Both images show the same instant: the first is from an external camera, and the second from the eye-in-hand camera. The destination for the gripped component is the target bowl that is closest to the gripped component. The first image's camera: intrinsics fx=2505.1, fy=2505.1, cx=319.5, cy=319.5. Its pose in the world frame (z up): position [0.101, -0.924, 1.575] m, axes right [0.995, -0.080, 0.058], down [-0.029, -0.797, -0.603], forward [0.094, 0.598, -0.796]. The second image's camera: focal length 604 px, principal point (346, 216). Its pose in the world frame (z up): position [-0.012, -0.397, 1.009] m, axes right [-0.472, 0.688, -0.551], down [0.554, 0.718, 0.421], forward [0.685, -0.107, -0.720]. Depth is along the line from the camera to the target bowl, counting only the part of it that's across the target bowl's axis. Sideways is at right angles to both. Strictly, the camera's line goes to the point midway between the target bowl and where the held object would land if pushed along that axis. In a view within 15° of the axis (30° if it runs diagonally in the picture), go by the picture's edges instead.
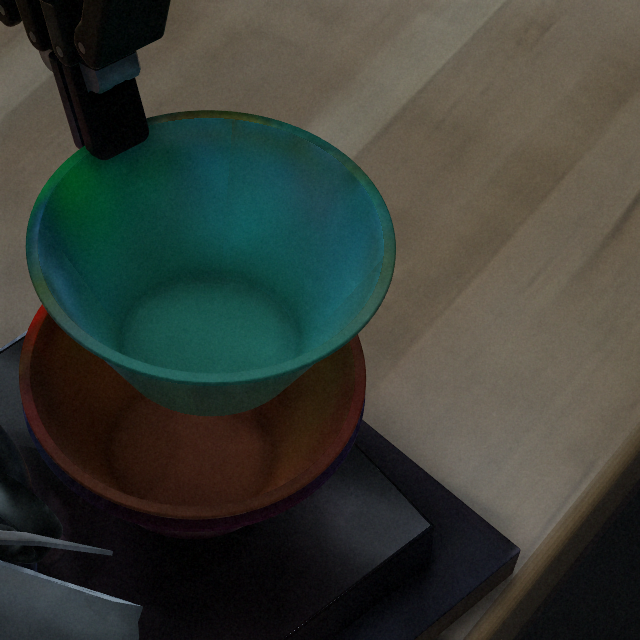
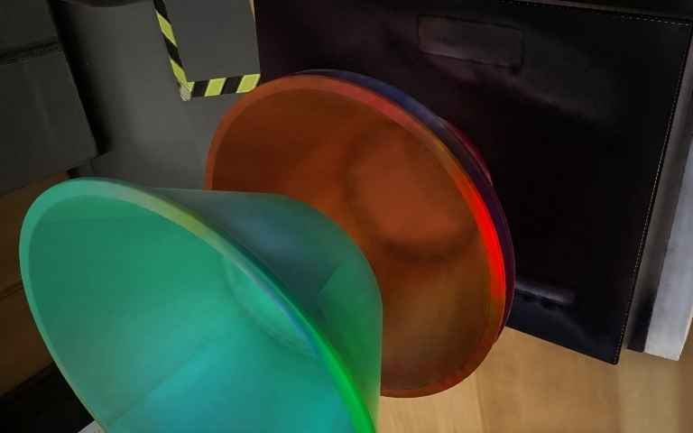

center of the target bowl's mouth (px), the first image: (193, 370)
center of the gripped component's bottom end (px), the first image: (209, 347)
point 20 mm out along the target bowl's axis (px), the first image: (194, 335)
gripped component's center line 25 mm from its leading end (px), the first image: (210, 299)
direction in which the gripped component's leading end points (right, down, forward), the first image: [-0.05, 0.65, 0.76]
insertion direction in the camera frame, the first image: [-0.06, 0.60, 0.80]
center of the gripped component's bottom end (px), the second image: (299, 278)
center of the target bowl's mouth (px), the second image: (333, 251)
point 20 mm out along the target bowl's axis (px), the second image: (297, 280)
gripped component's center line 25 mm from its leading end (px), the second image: (252, 322)
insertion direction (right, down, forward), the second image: [0.55, -0.42, 0.72]
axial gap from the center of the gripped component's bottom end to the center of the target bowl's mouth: 14 mm
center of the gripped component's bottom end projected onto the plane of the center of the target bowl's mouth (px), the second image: (324, 257)
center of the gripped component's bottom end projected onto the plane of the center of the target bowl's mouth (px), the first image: (208, 371)
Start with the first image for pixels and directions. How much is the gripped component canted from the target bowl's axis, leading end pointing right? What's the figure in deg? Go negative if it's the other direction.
1
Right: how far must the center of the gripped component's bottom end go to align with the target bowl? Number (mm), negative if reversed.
-5
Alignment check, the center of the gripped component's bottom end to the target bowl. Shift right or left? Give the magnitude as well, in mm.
5 mm left
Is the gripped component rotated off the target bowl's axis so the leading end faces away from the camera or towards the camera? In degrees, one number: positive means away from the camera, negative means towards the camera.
-3
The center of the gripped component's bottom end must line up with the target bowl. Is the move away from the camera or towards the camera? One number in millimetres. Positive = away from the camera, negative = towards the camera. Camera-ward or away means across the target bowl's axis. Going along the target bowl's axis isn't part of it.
0
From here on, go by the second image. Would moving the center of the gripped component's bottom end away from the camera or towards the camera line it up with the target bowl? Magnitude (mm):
5 mm towards
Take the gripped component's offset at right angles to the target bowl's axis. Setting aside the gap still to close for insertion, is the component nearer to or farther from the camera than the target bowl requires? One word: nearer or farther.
farther
